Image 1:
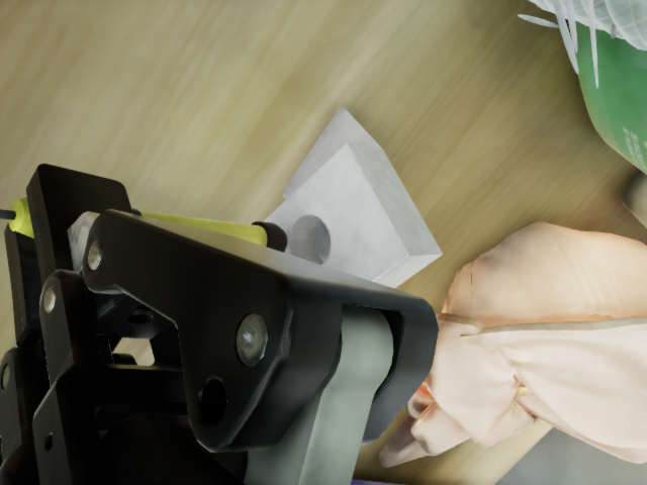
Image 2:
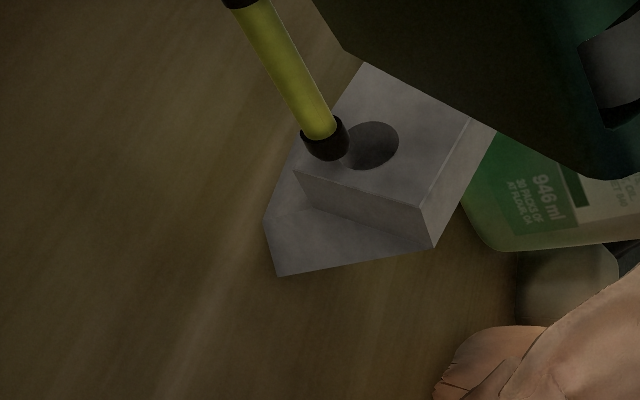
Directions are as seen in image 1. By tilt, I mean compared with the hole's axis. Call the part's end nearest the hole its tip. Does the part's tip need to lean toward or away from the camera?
It needs to lean toward the camera.

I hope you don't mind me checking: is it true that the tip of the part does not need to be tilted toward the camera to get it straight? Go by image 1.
No

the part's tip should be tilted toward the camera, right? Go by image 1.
yes

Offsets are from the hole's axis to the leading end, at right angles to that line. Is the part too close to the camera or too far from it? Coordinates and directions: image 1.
Too far

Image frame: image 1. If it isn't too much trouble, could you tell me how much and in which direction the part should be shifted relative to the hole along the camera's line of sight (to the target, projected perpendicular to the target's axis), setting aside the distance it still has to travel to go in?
9.7 mm toward the camera

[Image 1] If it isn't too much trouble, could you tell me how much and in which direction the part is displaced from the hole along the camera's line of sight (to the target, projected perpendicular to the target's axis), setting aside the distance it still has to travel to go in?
9.7 mm away from the camera

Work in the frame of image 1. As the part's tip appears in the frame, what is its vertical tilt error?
Tip tilted down

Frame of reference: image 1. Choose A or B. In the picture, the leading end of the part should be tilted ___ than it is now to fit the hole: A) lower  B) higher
B

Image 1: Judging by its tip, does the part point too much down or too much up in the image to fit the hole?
down
